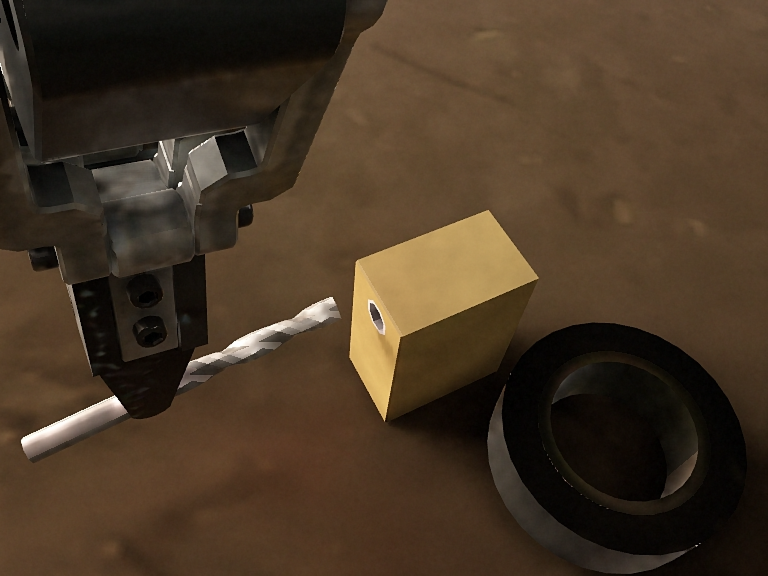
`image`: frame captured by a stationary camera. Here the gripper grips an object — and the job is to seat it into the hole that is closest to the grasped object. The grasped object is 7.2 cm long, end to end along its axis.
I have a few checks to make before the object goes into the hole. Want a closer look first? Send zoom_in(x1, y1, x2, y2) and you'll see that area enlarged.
zoom_in(140, 170, 390, 420)
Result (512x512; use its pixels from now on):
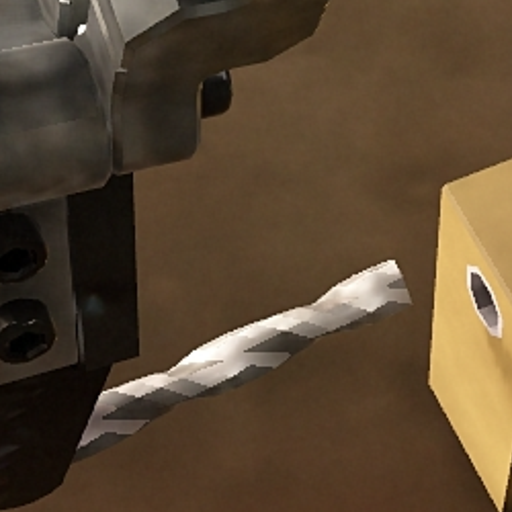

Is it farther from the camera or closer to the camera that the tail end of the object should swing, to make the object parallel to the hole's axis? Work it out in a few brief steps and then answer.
If it were straight, the object would be seen about 76° from end-on
It's seen about 81° from end-on
Its tail end leans 81 - 76 = 5° farther from the camera, so its leading end points closer to the camera
Answer: Closer

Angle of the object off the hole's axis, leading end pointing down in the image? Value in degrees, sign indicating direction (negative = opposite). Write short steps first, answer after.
Leading end at (401, 282)
30 mm back along its center line: (153, 396)
If it were straight, that would be at (148, 383)
The difference has a component of 13.7 px down in the image
At about 9.27 px/mm, that's 13.7 / 9.27 = 1.5 mm
Its tail end leans asin(1.5 / 30) = 3° that way, so its leading end points up in the image
Answer: -3

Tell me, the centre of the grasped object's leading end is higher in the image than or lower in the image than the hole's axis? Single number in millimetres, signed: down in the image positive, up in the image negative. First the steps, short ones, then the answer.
Leading end at (401, 282), hole at (484, 301)
Gap along the axis ≈ 6.9 mm
Pushed straight in, it lands at (456, 260)
Its miss has a component of 48.6 px up in the image
Scale that way ≈ 8.83 px/mm
Offset = 48.6 / 8.83 = 5.5 mm
Answer: -5.5

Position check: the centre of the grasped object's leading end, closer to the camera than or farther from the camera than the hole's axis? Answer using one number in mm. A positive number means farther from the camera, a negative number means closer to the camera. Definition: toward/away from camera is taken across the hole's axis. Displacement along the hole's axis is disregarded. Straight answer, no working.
+4.2

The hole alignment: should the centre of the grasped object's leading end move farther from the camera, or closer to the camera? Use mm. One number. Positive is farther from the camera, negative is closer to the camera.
-4.2

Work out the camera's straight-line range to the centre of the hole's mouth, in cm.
16.6 cm

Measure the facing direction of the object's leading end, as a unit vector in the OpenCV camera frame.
[0.88, -0.41, 0.23]

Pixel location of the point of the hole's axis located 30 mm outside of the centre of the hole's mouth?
(232, 405)
